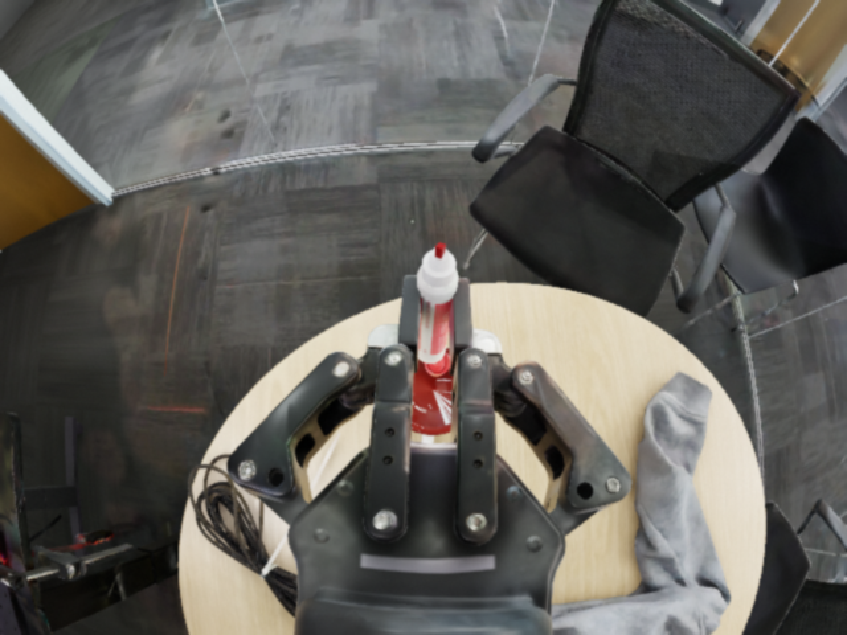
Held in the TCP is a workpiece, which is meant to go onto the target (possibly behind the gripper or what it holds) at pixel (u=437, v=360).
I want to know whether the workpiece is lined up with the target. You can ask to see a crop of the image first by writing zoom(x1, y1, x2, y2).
zoom(340, 270, 480, 410)
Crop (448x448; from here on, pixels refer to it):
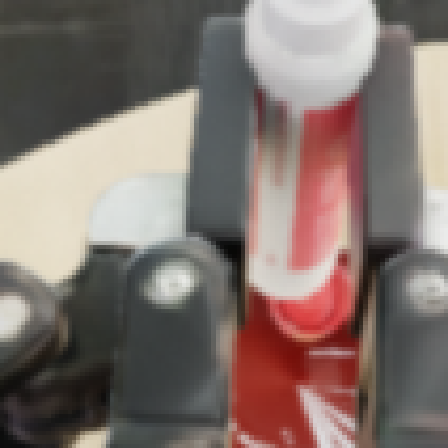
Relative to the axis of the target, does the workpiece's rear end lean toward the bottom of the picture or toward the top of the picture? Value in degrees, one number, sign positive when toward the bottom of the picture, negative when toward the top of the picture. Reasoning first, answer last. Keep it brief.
Lower end at [287, 256]
50 mm back along its center line: [298, 149]
If it were straight, that would be at [296, 188]
The difference has a component of 39.2 px toward the top of the picture
At about 6.28 px/mm, that's 39.2 / 6.28 = 6.2 mm
Its rear end leans asin(6.2 / 50) = 7° that way, so its lower end points toward the bottom of the picture
Answer: -7
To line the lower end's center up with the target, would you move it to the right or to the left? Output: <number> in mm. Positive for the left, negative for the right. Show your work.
Lower end at [287, 256], target at [311, 289]
Gap along the axis ≈ 36.0 mm
Pushed straight on, it lands at [283, 290]
Its miss has a component of 28.2 px to the left
Scale that way ≈ 4.57 px/mm
Offset = 28.2 / 4.57 = 6.2 mm
Answer: -6.2
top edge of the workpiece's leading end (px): [287, 212]
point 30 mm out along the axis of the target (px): [318, 262]
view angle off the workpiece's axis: 19°
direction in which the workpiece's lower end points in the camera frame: [-0.02, 0.41, 0.91]
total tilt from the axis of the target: 7°
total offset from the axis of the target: 6.2 mm
